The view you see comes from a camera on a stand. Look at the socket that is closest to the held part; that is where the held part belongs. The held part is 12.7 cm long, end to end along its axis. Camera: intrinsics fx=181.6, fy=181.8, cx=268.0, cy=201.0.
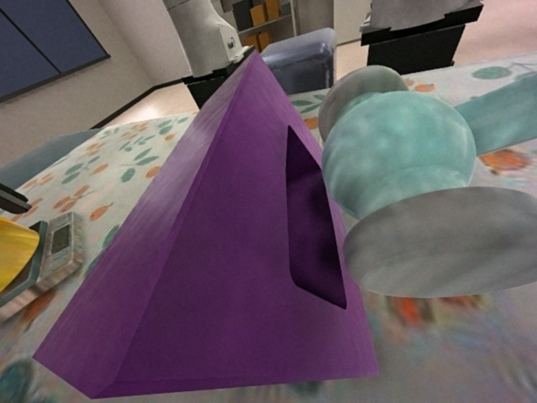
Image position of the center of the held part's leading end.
[325, 183]
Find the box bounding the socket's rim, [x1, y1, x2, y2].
[285, 119, 350, 312]
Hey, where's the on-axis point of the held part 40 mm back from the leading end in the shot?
[475, 129]
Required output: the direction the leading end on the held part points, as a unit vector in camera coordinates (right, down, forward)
[-0.83, 0.31, 0.46]
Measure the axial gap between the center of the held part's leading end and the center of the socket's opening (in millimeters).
8 mm
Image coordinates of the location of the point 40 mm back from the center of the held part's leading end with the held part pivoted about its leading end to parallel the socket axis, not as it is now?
[475, 117]
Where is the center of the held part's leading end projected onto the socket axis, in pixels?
[332, 192]
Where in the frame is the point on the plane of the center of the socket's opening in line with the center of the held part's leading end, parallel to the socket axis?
[305, 191]
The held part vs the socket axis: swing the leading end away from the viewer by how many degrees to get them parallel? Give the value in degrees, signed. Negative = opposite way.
3.4
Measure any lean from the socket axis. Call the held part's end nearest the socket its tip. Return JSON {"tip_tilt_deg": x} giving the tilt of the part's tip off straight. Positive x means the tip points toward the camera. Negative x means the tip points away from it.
{"tip_tilt_deg": 3.4}
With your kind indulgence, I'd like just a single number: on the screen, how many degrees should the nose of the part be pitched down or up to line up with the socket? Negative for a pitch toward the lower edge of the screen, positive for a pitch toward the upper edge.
-4.0°
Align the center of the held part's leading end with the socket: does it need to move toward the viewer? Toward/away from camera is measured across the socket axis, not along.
No
